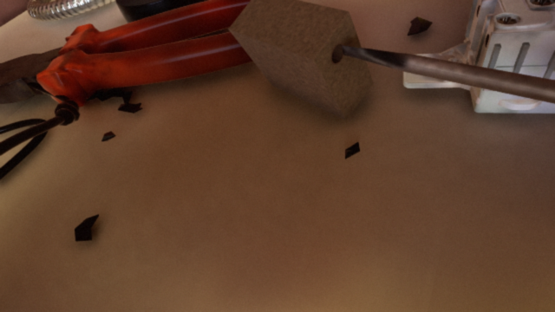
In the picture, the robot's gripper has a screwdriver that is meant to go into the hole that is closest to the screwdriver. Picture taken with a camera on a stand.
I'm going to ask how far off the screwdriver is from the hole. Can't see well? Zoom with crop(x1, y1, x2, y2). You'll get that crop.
crop(310, 0, 470, 160)
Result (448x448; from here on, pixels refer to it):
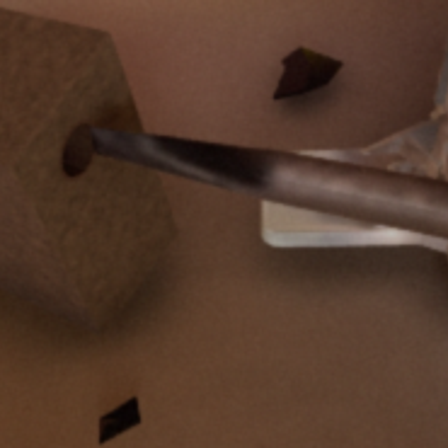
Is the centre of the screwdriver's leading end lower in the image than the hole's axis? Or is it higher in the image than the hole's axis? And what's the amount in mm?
higher, 1.4 mm
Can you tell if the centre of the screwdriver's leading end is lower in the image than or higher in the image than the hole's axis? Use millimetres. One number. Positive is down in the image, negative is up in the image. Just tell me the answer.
-1.4
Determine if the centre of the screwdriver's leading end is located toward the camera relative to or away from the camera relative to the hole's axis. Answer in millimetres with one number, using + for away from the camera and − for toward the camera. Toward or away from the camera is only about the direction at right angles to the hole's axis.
-1.4
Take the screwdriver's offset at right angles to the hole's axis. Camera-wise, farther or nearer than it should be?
Nearer
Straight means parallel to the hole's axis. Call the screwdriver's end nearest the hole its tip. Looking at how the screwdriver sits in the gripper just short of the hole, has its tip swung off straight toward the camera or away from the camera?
Its tip has swung 7.4° toward the camera.
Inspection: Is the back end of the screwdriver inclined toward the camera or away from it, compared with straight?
The back end is inclined 7.4° away from the camera.
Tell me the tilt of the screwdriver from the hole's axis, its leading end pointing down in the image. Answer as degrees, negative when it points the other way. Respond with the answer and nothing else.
+5.4
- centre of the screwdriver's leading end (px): x=93, y=140
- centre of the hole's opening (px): x=79, y=150
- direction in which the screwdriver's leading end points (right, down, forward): [-0.78, -0.35, 0.52]
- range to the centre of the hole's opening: 10.7 cm
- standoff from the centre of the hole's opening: 2.3 mm
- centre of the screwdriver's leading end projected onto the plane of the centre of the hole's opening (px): x=77, y=135
